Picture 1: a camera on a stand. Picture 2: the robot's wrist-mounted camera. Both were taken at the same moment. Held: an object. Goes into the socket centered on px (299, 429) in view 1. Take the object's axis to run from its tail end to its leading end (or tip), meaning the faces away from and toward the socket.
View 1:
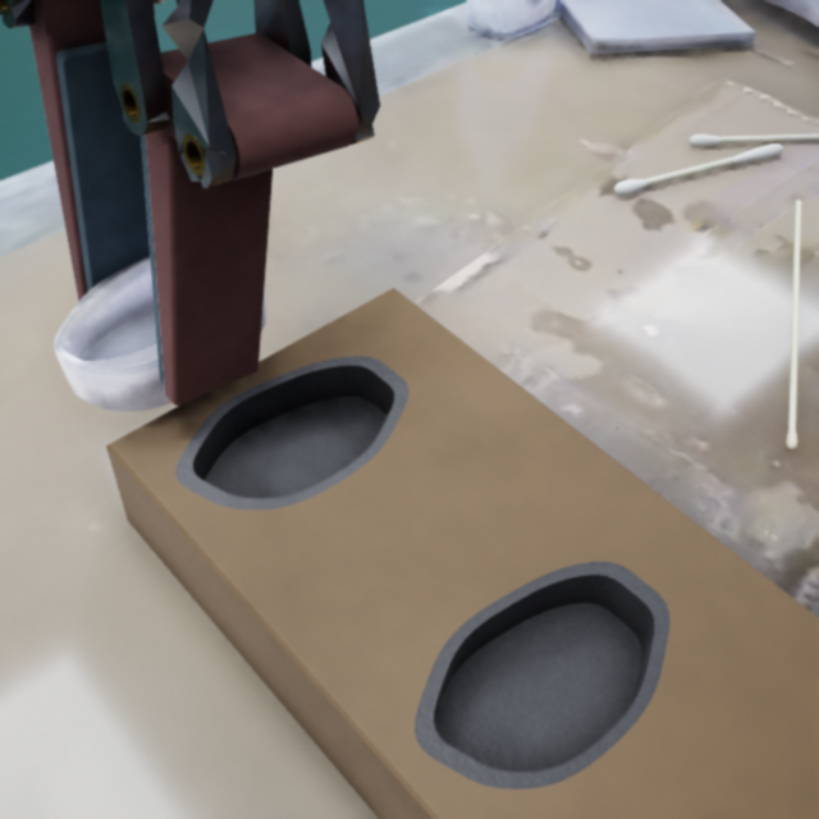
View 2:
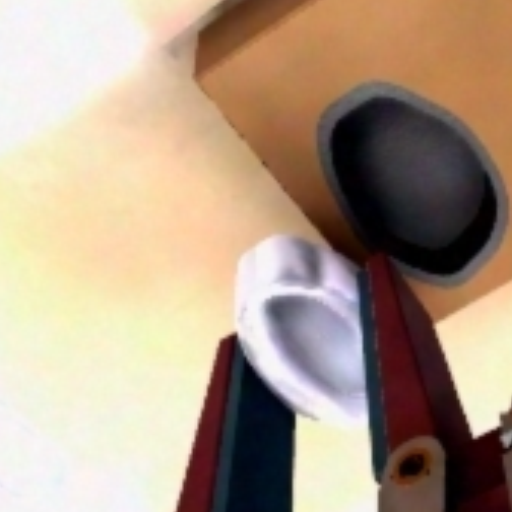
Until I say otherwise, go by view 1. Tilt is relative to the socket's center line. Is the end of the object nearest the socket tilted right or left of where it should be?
right
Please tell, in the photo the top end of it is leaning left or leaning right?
left
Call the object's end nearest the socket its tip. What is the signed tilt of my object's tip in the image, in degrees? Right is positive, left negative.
3°
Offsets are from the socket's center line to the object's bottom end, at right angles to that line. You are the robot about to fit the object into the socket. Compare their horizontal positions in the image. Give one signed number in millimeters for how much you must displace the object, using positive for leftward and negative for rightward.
-25.3 mm
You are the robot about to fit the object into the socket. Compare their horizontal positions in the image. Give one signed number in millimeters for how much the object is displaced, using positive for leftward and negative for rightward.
+25.3 mm
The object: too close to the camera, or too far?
Too far
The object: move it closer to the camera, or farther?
Closer
